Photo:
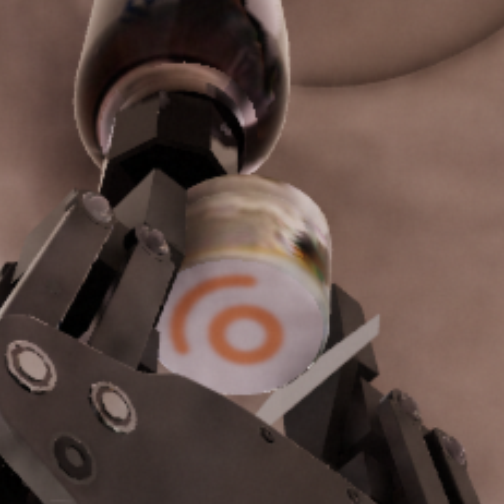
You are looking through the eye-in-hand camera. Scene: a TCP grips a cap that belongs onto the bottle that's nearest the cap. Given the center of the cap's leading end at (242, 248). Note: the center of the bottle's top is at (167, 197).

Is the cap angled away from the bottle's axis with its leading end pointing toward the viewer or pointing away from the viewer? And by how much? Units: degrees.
1° away
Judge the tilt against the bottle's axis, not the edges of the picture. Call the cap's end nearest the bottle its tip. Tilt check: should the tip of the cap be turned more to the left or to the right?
left
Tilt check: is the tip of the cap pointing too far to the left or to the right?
right
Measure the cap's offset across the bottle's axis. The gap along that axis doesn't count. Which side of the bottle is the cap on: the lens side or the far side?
the far side
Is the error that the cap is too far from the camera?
Yes
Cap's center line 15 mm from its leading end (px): (238, 303)
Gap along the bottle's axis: 12.5 mm
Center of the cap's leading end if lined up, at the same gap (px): (163, 238)
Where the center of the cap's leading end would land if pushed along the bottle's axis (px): (241, 207)
